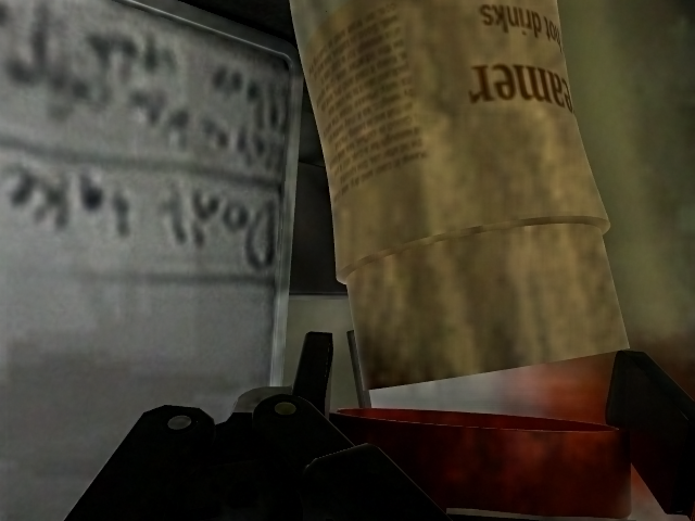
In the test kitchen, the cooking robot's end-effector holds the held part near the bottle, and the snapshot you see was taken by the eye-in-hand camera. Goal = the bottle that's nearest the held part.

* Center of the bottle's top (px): (489,370)
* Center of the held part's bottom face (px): (471,417)
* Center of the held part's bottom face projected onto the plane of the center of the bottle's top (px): (462,374)

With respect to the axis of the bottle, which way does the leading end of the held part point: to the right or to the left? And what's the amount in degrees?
Right, 12°
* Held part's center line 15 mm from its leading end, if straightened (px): (482,478)
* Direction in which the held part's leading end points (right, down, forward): [0.05, -0.98, 0.19]
